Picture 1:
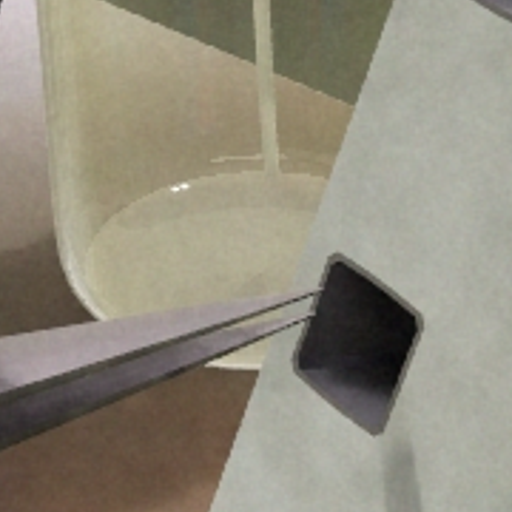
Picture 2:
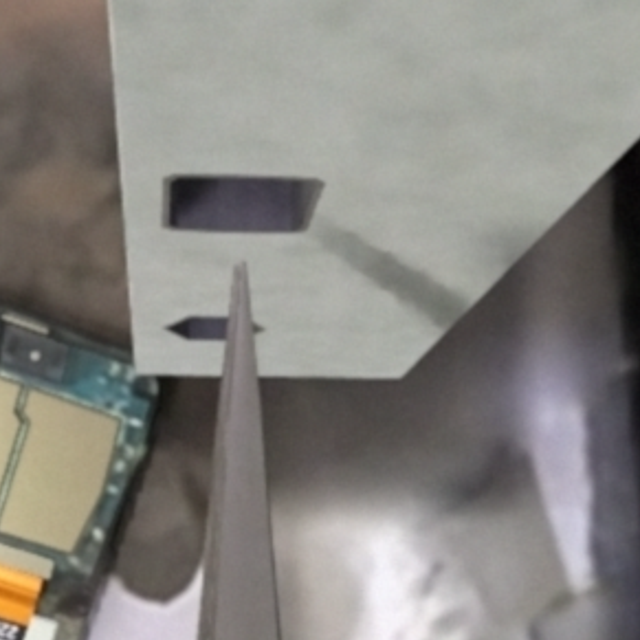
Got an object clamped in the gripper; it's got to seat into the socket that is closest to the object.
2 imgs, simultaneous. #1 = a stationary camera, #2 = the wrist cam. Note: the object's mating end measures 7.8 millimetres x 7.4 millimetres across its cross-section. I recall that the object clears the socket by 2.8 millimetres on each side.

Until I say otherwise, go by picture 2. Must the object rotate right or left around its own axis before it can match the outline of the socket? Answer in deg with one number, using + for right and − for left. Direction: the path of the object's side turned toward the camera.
-8
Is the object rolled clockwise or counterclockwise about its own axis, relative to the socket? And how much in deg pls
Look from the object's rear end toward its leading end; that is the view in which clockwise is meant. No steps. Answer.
clockwise, 8°
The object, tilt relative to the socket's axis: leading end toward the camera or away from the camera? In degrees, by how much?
toward, 13°
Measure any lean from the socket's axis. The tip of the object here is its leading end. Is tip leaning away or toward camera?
toward
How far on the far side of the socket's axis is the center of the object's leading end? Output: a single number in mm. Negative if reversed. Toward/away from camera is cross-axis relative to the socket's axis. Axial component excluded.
-4.7
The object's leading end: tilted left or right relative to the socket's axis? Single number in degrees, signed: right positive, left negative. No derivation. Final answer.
0
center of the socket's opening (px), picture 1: (355, 343)
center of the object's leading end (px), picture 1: (317, 301)
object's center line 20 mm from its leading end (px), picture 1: (151, 349)
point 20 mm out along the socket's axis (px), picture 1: (206, 349)
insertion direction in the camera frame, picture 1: [0.69, -0.08, 0.72]
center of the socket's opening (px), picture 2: (239, 206)
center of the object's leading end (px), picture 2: (240, 262)
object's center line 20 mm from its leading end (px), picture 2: (239, 480)
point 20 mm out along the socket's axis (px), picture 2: (240, 411)
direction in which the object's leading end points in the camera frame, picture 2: [0.00, -0.99, -0.17]
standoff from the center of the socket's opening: 7.2 mm
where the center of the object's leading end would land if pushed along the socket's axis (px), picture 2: (239, 185)
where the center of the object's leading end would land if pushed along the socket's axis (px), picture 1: (369, 300)
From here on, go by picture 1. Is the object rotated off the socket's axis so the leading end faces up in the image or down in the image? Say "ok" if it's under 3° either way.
up
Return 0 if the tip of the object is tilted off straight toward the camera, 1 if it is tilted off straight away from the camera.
0
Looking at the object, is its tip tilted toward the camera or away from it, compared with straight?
toward
